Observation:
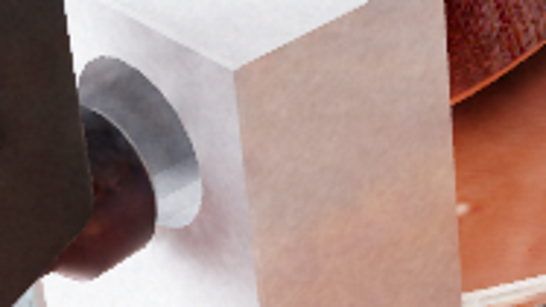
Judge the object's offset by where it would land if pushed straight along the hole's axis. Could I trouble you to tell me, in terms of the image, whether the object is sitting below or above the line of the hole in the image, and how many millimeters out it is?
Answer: Below, 1.3 mm
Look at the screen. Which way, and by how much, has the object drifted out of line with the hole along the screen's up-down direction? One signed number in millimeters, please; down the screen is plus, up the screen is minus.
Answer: +1.3 mm
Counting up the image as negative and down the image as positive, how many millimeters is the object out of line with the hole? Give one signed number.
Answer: +1.3 mm
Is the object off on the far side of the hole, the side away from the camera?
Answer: Yes
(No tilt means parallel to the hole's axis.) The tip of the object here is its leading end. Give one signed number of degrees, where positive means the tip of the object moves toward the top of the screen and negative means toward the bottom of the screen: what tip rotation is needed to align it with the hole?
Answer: -2
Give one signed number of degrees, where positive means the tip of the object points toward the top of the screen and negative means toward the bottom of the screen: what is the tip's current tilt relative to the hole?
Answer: 2
